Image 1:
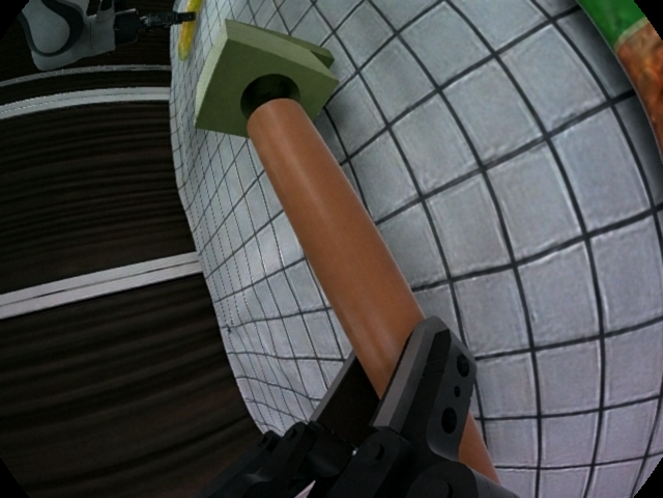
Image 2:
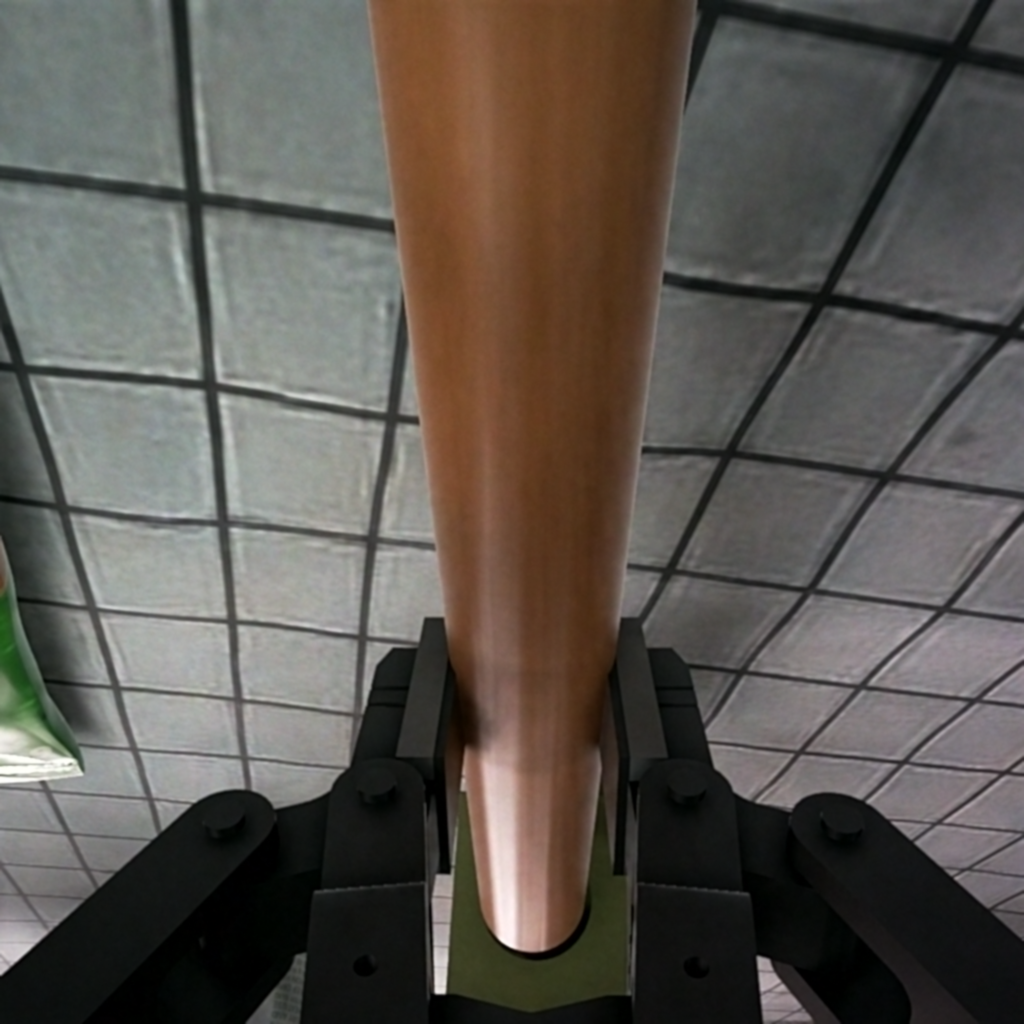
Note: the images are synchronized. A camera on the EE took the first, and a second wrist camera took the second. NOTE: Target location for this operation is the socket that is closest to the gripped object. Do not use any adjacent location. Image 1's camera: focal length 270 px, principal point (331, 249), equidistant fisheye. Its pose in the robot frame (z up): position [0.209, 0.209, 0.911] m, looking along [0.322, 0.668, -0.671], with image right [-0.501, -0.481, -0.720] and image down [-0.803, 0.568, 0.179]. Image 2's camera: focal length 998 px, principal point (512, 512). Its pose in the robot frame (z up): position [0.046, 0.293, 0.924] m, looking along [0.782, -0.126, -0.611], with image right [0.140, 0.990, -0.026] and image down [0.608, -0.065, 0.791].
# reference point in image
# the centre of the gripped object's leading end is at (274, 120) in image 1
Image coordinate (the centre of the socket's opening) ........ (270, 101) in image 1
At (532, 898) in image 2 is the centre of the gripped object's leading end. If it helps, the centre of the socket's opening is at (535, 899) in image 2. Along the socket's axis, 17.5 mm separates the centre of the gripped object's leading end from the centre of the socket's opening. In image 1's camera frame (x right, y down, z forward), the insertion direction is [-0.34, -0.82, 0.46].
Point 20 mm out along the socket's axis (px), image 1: (278, 121)
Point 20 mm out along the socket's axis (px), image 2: (526, 893)
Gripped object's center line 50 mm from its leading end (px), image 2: (533, 821)
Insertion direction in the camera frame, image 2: [0.14, 0.43, 0.89]
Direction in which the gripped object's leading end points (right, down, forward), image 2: [0.01, 0.63, 0.78]
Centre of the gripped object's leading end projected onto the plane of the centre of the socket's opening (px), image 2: (540, 903)
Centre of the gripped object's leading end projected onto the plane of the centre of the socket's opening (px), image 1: (267, 102)
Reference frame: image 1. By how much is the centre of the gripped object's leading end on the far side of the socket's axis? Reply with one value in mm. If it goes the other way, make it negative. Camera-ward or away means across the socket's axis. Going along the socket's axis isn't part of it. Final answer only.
0
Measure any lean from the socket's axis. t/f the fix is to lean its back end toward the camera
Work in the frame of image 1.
true
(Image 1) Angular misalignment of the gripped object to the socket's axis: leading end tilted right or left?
Left
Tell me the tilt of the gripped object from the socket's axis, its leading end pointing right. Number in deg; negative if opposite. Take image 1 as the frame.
-5
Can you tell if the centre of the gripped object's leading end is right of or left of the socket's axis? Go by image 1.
Left
